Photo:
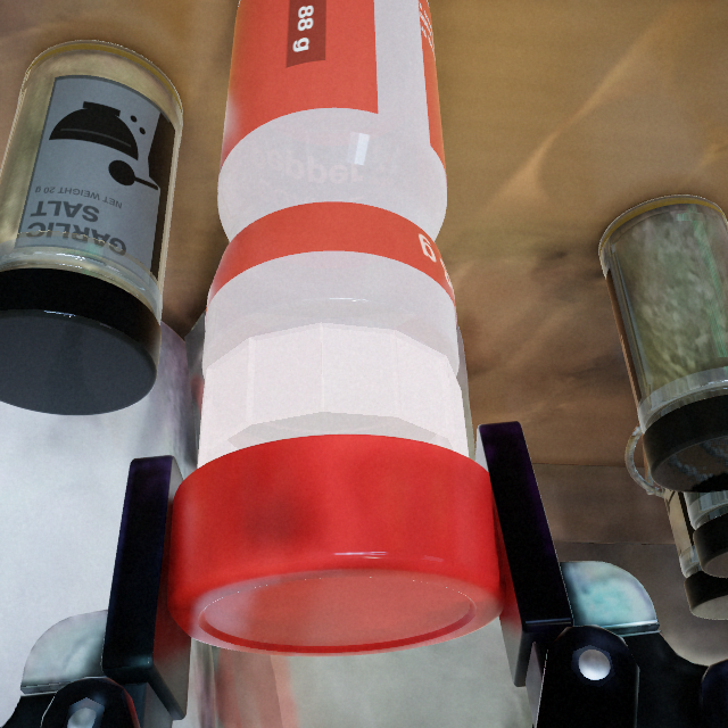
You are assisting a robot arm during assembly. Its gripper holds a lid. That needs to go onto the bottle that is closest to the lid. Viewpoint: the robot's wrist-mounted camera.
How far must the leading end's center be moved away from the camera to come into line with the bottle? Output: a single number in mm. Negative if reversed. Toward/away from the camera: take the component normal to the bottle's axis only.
2.0
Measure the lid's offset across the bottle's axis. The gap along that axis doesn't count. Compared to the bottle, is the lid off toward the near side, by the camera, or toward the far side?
Toward the near side, 2.0 mm.
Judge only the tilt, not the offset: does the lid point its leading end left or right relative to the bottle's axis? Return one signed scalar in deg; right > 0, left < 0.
0
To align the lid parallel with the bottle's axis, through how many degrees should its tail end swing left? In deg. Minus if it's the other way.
0
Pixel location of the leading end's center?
(336, 505)
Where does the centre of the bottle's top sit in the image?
(333, 473)
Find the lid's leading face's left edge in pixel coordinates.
(175, 510)
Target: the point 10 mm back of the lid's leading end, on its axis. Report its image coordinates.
(338, 562)
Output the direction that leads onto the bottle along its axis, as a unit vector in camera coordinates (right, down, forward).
[-0.04, -0.85, 0.53]
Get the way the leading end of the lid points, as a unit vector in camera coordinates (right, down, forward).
[-0.04, -0.85, 0.53]
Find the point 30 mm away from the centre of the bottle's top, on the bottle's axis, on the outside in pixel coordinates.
(336, 647)
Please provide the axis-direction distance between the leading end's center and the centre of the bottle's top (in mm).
6.9
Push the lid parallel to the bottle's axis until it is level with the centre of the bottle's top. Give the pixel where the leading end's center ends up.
(335, 468)
